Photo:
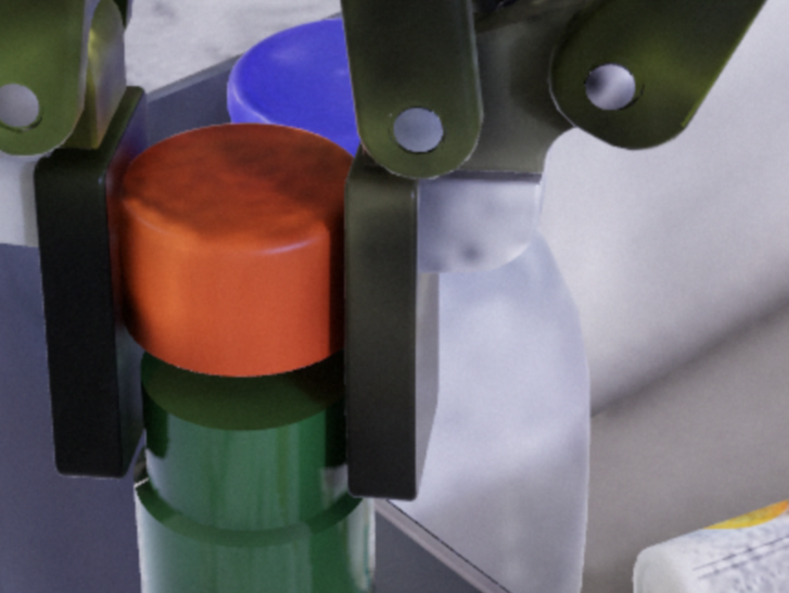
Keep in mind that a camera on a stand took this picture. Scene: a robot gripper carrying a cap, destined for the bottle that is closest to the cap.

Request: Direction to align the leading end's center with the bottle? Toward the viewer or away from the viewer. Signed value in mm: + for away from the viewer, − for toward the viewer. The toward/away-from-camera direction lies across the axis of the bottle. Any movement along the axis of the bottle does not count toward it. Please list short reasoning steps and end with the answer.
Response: Leading end at (246, 307), bottle at (248, 363)
Gap along the axis ≈ 6.0 mm
Pushed straight on, it lands at (248, 354)
Its miss has a component of 9.5 px away from the viewer
Scale that way ≈ 5.66 px/mm
Offset = 9.5 / 5.66 = 1.7 mm
=> -1.7
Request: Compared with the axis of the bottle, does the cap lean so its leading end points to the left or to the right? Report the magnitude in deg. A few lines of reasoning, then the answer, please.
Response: Leading end at (246, 307)
10 mm back along its center line: (243, 224)
If it were straight, that would be at (243, 226)
The difference has a component of 0.6 px to the right
At about 9.86 px/mm, that's 0.6 / 9.86 = 0.1 mm
Its top leans asin(0.1 / 10) = 1° that way, so its leading end points to the left
=> Left, 1°
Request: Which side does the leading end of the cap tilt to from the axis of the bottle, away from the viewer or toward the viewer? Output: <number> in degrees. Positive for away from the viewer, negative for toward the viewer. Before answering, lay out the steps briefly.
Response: If it were straight, the cap would be seen about 55° from end-on
It's seen about 57° from end-on
Its top leans 57 - 55 = 2° away from the viewer, so its leading end points toward the viewer
=> -2
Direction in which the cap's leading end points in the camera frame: [0.01, 0.87, 0.48]
